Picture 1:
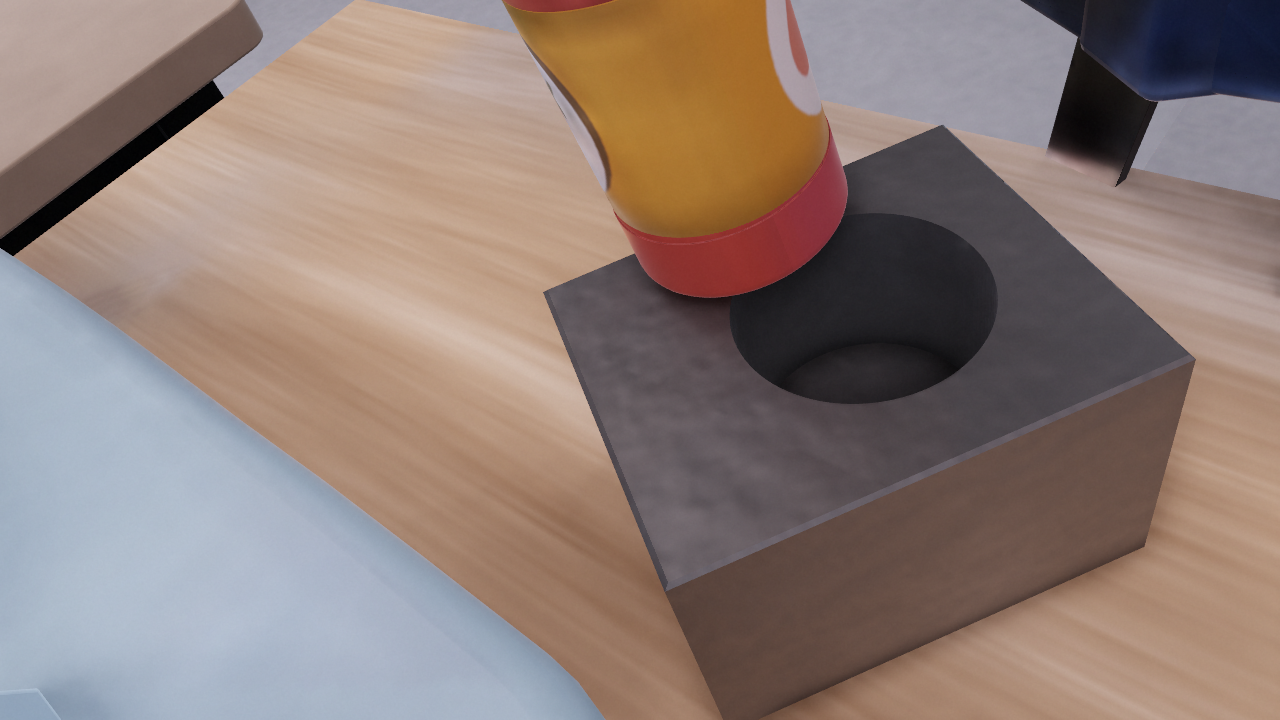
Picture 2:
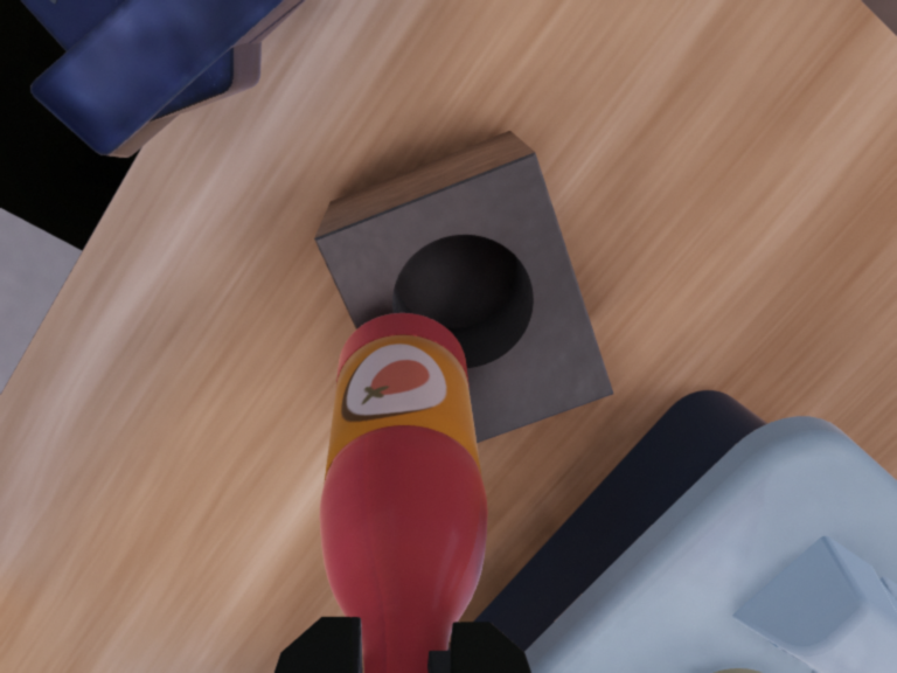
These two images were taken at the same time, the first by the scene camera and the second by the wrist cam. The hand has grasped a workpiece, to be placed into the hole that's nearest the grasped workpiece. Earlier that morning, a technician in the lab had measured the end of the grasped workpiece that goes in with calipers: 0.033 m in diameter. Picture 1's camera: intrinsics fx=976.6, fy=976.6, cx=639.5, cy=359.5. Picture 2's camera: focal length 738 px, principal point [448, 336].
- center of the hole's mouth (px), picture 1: [858, 300]
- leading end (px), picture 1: [741, 221]
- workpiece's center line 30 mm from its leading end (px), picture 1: [672, 56]
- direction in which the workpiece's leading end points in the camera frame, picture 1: [0.37, 0.62, 0.69]
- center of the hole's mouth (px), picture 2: [463, 303]
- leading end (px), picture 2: [402, 365]
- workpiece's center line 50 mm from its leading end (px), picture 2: [403, 498]
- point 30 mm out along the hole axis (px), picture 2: [473, 349]
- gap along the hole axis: 4.0 mm
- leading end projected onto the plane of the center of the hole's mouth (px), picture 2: [402, 359]
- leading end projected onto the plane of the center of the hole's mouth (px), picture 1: [746, 241]

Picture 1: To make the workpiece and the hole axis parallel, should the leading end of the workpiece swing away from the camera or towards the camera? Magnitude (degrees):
0°

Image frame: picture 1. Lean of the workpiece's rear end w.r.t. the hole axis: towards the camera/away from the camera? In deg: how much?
0°

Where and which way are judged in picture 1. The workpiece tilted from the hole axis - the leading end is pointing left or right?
right

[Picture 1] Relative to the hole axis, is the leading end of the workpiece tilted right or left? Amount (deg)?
right, 8°

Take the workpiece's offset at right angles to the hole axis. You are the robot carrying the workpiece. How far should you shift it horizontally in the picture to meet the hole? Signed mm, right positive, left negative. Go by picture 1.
+14.7 mm

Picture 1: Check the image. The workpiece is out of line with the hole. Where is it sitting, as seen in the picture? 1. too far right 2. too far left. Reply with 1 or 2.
2

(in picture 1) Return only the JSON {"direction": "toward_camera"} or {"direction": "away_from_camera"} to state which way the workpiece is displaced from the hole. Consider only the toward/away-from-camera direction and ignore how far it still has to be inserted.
{"direction": "away_from_camera"}

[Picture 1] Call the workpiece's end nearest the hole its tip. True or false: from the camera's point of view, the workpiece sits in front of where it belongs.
False
